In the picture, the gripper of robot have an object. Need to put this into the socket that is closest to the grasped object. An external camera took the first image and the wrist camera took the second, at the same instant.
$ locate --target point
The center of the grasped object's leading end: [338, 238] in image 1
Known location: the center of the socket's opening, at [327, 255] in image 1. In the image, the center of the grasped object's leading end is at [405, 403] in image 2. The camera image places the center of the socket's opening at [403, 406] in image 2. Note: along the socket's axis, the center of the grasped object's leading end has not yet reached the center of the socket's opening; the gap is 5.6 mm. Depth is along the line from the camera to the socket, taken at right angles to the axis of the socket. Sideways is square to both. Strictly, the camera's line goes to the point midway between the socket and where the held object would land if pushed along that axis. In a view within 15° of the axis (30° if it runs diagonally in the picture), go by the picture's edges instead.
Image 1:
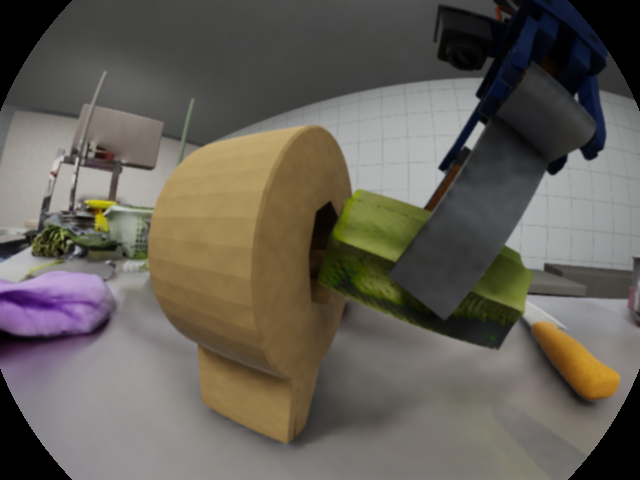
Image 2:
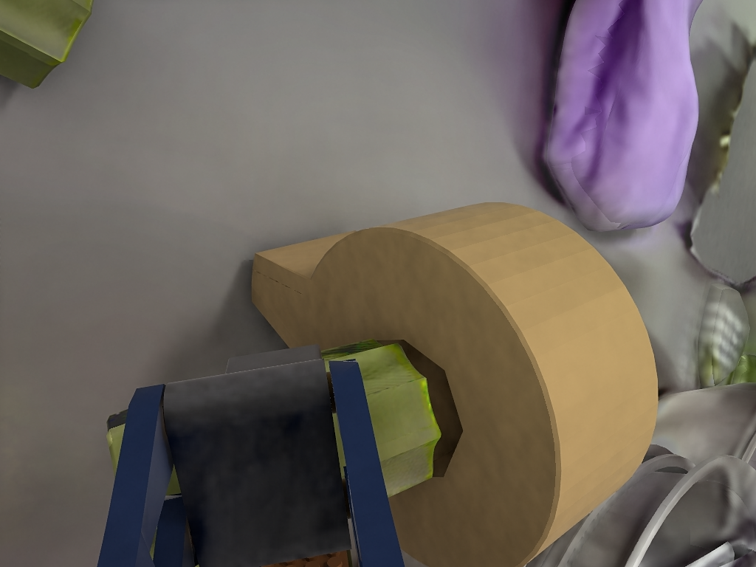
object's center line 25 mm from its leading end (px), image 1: [402, 262]
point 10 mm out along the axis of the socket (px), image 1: [352, 257]
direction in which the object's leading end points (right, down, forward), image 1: [-0.90, -0.35, 0.25]
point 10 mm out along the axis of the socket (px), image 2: [376, 419]
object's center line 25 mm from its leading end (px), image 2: [315, 434]
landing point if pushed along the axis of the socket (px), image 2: [421, 396]
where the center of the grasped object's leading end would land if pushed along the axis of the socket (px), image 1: [324, 237]
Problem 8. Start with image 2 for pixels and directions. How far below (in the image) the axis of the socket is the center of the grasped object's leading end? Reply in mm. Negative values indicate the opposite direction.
0
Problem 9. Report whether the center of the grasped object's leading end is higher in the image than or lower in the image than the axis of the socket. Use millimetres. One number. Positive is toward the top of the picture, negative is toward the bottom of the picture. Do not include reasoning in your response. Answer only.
0
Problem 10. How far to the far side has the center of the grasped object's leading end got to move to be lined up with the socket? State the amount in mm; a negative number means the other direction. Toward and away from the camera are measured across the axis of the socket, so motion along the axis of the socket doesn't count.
9
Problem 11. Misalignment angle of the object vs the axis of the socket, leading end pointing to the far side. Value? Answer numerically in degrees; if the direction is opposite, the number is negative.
-16
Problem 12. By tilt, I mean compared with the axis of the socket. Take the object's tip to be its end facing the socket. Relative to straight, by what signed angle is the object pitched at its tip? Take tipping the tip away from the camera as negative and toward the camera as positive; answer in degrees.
+16°
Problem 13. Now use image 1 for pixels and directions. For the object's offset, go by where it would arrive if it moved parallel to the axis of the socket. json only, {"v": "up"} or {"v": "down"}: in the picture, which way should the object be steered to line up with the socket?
{"v": "down"}
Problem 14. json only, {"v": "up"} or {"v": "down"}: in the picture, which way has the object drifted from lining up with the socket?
{"v": "up"}
